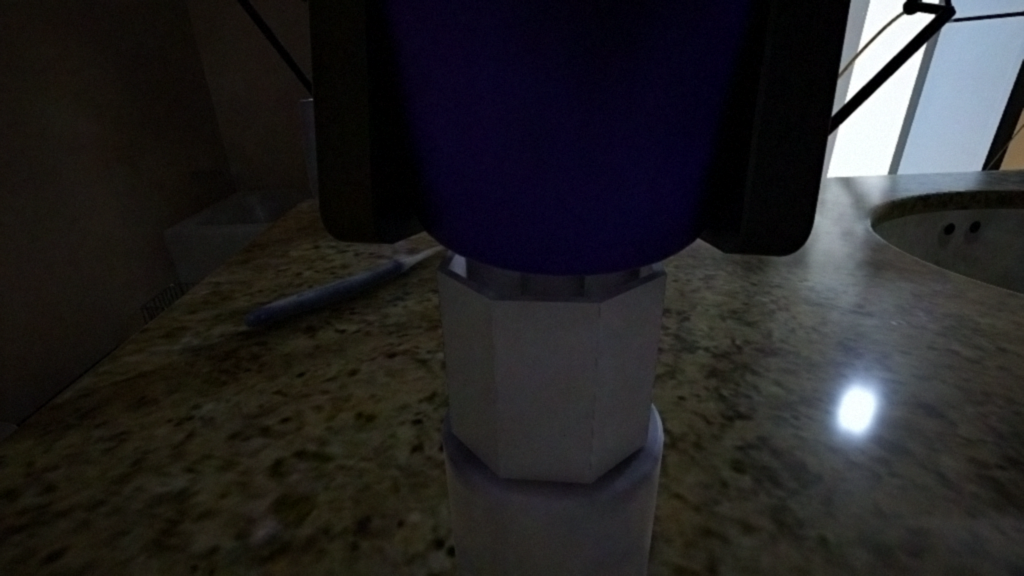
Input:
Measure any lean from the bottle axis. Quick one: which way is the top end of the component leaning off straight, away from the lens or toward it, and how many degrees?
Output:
Toward the lens, 10.3°
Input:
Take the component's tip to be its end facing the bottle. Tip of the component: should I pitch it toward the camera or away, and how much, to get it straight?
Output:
Toward, 10.3°
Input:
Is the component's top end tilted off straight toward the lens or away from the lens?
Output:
Toward the lens, 10.3 degrees.
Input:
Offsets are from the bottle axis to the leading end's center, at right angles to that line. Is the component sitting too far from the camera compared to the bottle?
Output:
No
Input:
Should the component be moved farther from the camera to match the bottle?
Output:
Yes
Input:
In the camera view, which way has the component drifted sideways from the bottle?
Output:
To the right
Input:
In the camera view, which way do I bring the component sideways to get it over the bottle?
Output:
To the left
